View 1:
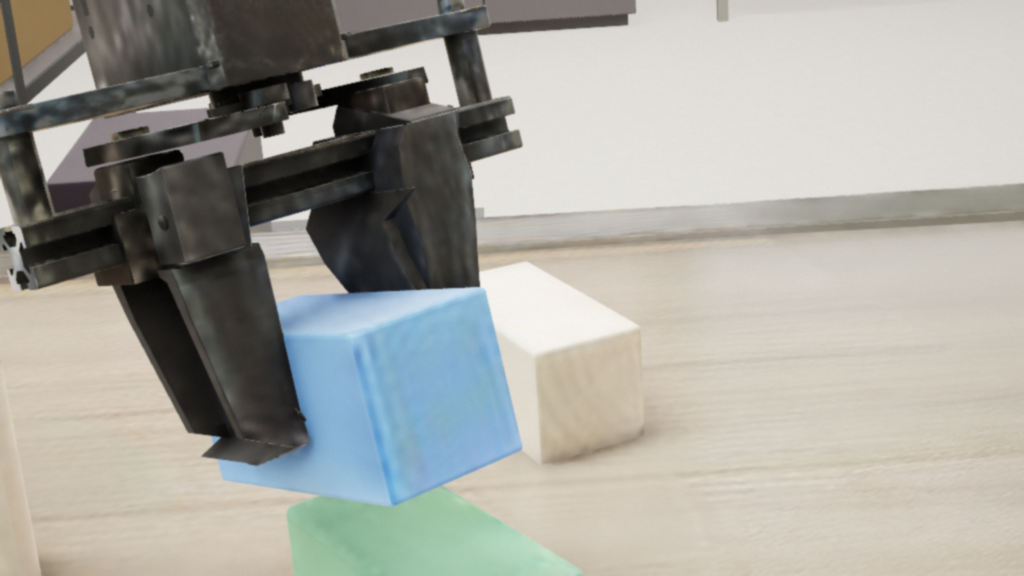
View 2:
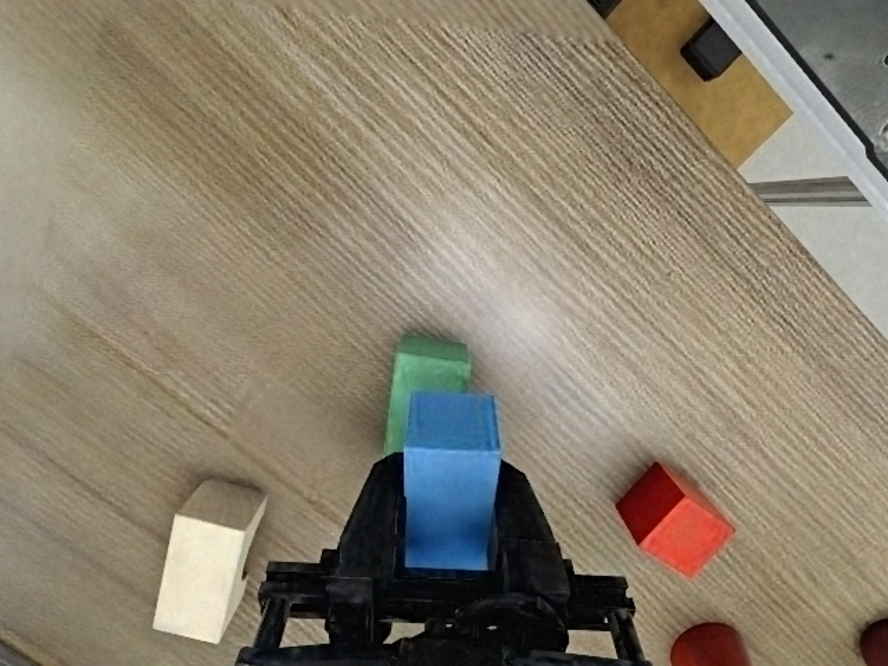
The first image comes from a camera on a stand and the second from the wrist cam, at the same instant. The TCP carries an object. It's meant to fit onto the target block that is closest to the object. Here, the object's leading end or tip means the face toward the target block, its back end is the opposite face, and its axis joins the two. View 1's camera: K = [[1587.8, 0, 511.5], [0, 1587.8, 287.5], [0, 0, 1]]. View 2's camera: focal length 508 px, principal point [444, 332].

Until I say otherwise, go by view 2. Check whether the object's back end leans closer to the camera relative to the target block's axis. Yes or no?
No

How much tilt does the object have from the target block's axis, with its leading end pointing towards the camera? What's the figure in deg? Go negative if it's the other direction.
15
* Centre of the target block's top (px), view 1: [426, 536]
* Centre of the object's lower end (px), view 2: [447, 457]
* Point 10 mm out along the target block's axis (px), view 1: [421, 487]

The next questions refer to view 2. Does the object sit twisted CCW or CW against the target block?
It sits twisted 5° CCW.

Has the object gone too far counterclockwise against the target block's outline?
Yes
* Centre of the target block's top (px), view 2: [423, 427]
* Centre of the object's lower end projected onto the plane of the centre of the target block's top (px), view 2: [446, 437]
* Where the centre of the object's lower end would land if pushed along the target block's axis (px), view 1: [373, 547]

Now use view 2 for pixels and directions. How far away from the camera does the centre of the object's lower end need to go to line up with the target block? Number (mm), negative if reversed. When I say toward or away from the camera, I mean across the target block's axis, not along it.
-4.0

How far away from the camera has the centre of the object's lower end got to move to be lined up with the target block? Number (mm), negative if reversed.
-4.0
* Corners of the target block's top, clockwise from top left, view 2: [395, 351], [472, 362], [449, 497], [378, 488]
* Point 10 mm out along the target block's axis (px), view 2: [423, 439]
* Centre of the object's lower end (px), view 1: [364, 466]
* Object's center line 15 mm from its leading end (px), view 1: [344, 386]
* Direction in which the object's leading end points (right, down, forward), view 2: [0.01, -0.48, 0.88]

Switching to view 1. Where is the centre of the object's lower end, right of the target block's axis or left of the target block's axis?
Left

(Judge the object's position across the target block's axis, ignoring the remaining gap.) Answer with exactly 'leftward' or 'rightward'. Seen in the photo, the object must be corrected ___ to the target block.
rightward
